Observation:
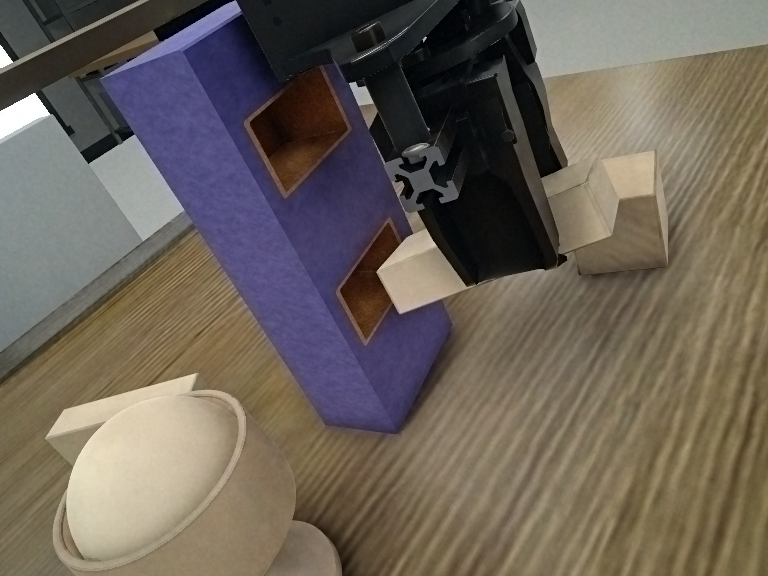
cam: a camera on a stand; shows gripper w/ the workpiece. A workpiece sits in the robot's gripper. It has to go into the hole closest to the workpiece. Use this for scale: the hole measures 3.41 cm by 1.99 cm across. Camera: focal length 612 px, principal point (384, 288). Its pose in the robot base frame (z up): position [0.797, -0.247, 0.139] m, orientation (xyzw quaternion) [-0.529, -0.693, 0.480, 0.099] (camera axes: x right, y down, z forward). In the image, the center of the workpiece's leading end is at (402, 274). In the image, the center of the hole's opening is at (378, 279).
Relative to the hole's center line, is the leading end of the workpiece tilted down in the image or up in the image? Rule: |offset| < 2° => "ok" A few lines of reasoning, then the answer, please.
Leading end at (402, 274)
50 mm back along its center line: (564, 208)
If it were straight, that would be at (573, 267)
The difference has a component of 60.4 px up in the image
At about 3.99 px/mm, that's 60.4 / 3.99 = 15.1 mm
Its rear end leans asin(15.1 / 50) = 18° that way, so its leading end points down in the image
Answer: Down

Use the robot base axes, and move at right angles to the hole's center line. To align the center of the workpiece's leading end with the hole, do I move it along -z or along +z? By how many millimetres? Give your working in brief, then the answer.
Move down in the image ≈ 1.2 mm, along [0.61, 0.00, -0.79]
Move farther from the camera ≈ 2.1 mm, along [-0.79, 0.00, -0.61]
z: 1.2 × -0.79 + 2.1 × -0.61 = -2.2 mm
Answer: 2.2 mm -z

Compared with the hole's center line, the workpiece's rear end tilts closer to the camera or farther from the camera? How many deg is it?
3° farther

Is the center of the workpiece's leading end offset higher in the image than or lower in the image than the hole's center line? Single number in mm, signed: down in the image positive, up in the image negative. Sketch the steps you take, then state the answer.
Leading end at (402, 274), hole at (378, 279)
Gap along the axis ≈ 10.2 mm
Pushed straight in, it lands at (374, 275)
Its miss has a component of 3.8 px up in the image
Scale that way ≈ 3.28 px/mm
Offset = 3.8 / 3.28 = 1.2 mm
Answer: -1.2

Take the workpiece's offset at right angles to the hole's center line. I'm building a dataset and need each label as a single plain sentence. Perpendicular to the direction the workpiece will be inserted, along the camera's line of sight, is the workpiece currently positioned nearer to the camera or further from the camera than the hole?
It is positioned nearer to the camera.

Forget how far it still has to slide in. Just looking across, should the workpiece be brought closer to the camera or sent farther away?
farther away

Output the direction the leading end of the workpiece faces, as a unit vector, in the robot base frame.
[0.22, -0.95, -0.21]

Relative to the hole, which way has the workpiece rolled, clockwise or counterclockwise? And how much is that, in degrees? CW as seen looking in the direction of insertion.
14° clockwise

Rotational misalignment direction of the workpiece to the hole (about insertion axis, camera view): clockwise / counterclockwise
clockwise

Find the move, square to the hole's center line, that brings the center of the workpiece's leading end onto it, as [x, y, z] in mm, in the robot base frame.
[-1.0, 0.0, -2.2]

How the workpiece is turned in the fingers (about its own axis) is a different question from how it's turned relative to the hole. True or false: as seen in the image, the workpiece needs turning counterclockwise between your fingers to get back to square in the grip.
True

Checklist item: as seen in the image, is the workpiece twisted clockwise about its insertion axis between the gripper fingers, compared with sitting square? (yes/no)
Yes

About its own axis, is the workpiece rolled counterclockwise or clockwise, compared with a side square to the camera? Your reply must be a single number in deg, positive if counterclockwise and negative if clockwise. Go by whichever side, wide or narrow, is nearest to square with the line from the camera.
14

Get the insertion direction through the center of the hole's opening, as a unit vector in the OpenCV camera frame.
[-0.83, 0.02, 0.56]

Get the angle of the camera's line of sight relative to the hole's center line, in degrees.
55

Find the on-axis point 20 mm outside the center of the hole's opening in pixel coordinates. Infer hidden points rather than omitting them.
(435, 277)

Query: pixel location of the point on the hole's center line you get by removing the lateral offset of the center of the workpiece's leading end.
(406, 278)
